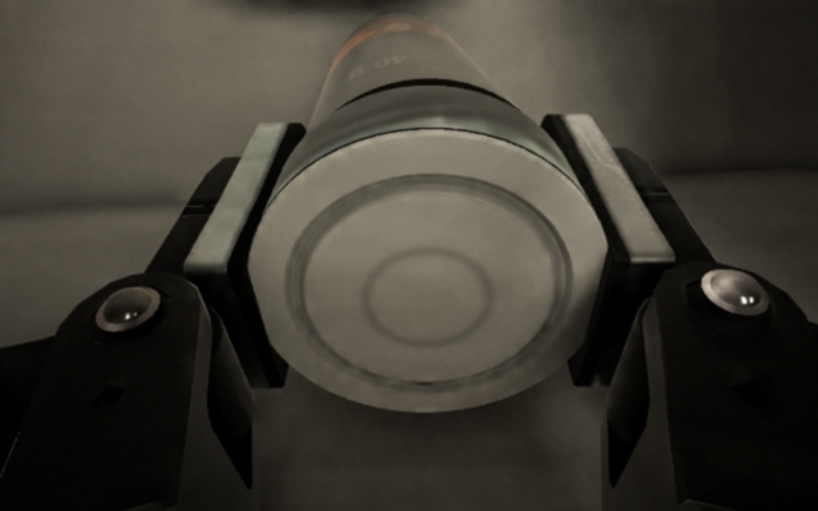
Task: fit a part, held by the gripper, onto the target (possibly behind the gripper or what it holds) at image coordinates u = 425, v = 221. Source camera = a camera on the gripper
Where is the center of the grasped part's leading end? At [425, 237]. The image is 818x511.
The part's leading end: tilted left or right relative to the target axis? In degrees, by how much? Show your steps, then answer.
Leading end at [425, 237]
10 mm back along its center line: [427, 285]
If it were straight, that would be at [432, 278]
The difference has a component of 6.6 px left
At about 8.56 px/mm, that's 6.6 / 8.56 = 0.8 mm
Its rear end leans asin(0.8 / 10) = 5° that way, so its leading end points right
Answer: right, 5°
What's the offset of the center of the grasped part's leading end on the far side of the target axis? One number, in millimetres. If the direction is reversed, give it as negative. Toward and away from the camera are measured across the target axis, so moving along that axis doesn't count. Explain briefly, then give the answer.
Leading end at [425, 237], target at [425, 221]
Gap along the axis ≈ 6.7 mm
Pushed straight on, it lands at [421, 215]
Its miss has a component of 7.0 px toward the camera
Scale that way ≈ 6.16 px/mm
Offset = 7.0 / 6.16 = 1.1 mm
Answer: -1.1
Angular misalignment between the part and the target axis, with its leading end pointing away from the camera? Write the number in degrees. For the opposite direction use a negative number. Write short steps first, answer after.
If it were straight, the part would be seen about 29° from end-on
It's seen about 34° from end-on
Its rear end leans 34 - 29 = 5° away from the camera, so its leading end points toward the camera
Answer: -5
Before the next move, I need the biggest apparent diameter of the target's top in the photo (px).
279 px
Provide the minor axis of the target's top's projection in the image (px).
249 px
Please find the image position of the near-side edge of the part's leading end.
[395, 88]
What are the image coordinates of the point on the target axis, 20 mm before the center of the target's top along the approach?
[440, 302]
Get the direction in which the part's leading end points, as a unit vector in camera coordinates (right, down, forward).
[0.00, -0.59, 0.80]
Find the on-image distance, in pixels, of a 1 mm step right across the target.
6.9
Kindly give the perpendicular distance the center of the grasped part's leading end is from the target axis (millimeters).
1.2 mm
